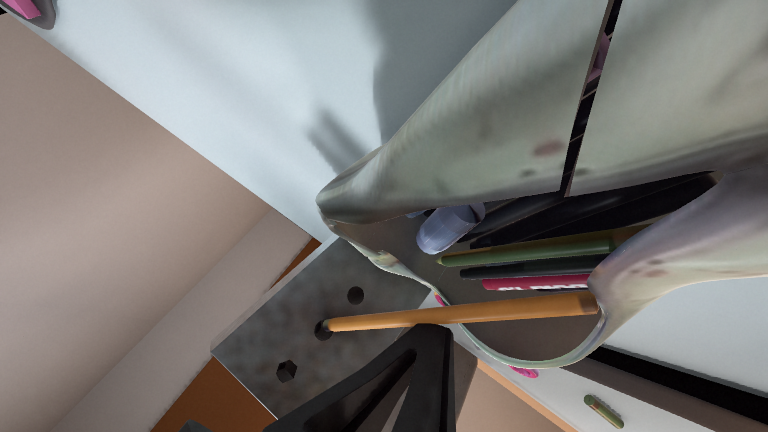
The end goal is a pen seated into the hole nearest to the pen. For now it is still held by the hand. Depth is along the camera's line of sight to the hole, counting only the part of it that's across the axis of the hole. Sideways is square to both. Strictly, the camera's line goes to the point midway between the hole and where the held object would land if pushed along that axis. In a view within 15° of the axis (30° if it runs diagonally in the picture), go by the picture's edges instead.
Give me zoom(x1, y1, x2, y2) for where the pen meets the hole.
zoom(280, 270, 380, 370)
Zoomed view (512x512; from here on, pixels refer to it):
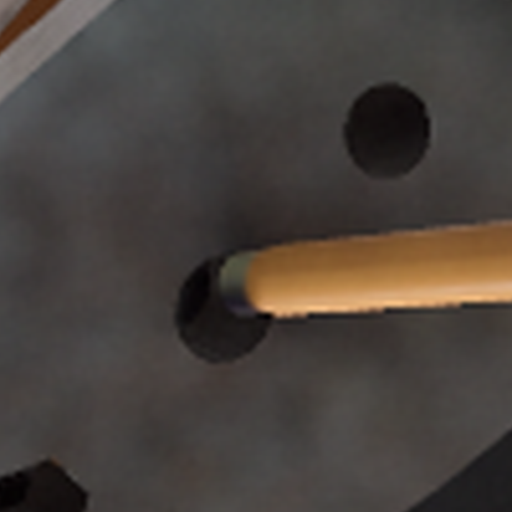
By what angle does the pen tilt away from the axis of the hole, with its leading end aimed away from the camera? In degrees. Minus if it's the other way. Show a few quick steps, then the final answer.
Leading end at [233, 283]
30 mm back along its center line: [424, 267]
If it were straight, that would be at [332, 315]
The difference has a component of 81.8 px away from the camera
At about 8.84 px/mm, that's 81.8 / 8.84 = 9.3 mm
Its back end leans asin(9.3 / 30) = 18° that way, so its leading end points towards the camera
Final answer: -18
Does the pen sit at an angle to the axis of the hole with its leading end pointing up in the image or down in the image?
Down
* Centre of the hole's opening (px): [226, 307]
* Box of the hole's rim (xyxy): [175, 253, 275, 362]
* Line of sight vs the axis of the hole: 20°
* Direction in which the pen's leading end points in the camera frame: [-0.78, 0.27, 0.56]
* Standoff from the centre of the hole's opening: 1.0 mm
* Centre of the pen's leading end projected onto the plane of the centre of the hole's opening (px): [231, 282]
